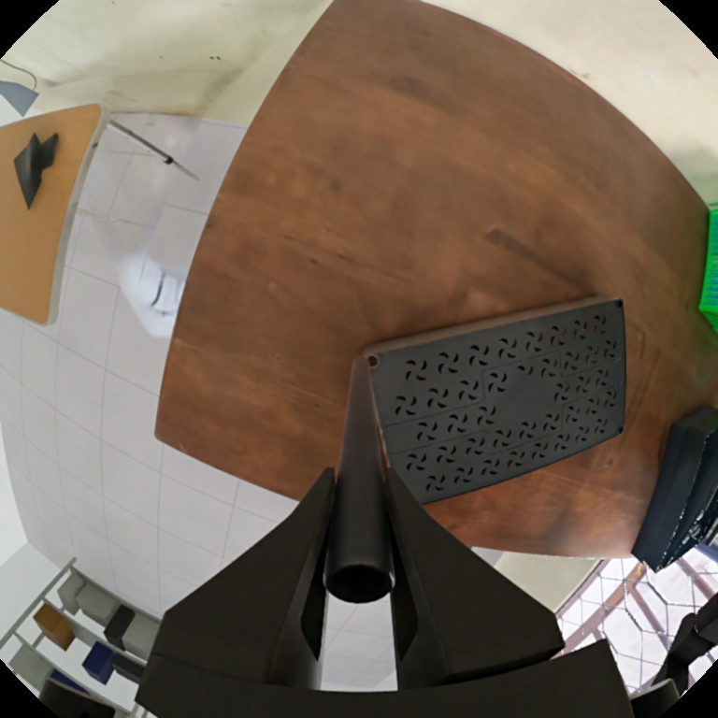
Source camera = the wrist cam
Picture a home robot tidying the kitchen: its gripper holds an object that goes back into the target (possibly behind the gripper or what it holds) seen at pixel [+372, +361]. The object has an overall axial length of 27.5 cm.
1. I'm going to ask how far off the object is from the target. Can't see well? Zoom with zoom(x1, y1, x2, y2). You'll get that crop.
zoom(300, 320, 400, 420)
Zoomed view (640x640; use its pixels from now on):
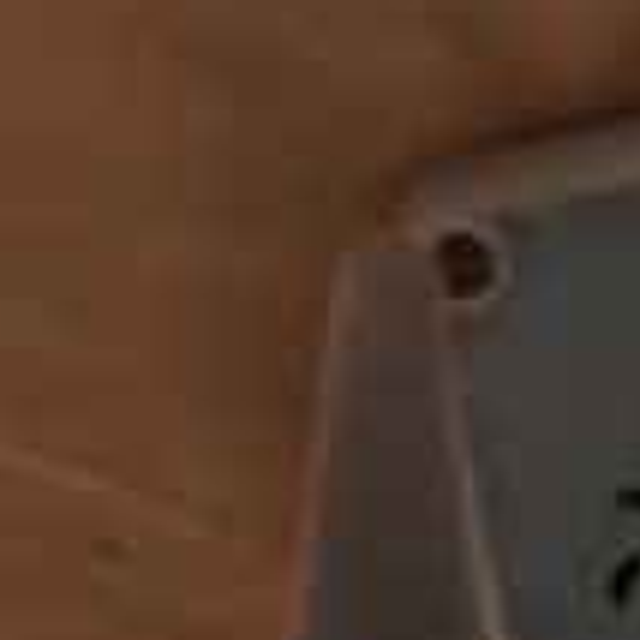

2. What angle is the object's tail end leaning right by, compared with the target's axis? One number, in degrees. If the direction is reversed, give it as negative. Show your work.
Leading end at (388, 268)
50 mm back along its center line: (388, 334)
If it were straight, that would be at (397, 337)
The difference has a component of 8.9 px left
At about 7.35 px/mm, that's 8.9 / 7.35 = 1.2 mm
Its tail end leans asin(1.2 / 50) = 1° that way, so its leading end points right
=> -1

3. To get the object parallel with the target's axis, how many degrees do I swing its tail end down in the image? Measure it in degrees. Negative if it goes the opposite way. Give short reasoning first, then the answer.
Leading end at (388, 268)
50 mm back along its center line: (388, 334)
If it were straight, that would be at (397, 337)
The difference has a component of 3.6 px up in the image
At about 7.17 px/mm, that's 3.6 / 7.17 = 0.5 mm
Its tail end leans asin(0.5 / 50) = 1° that way, so its leading end points down in the image
=> +1

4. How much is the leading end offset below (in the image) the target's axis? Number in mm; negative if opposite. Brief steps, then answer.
Leading end at (388, 268), target at (461, 266)
Gap along the axis ≈ 36.2 mm
Pushed straight in, it lands at (383, 229)
Its miss has a component of 37.4 px up in the image
Scale that way ≈ 5.54 px/mm
Offset = 37.4 / 5.54 = 6.8 mm
=> -6.8

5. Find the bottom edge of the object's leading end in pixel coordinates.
(388, 306)

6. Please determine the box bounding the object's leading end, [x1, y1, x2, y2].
[349, 230, 427, 306]

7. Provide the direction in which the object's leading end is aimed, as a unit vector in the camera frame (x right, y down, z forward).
[0.01, -0.17, 0.99]

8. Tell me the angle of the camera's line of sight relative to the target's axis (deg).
11°

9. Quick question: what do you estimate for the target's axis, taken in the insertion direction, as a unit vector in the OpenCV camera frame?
[-0.02, -0.18, 0.98]
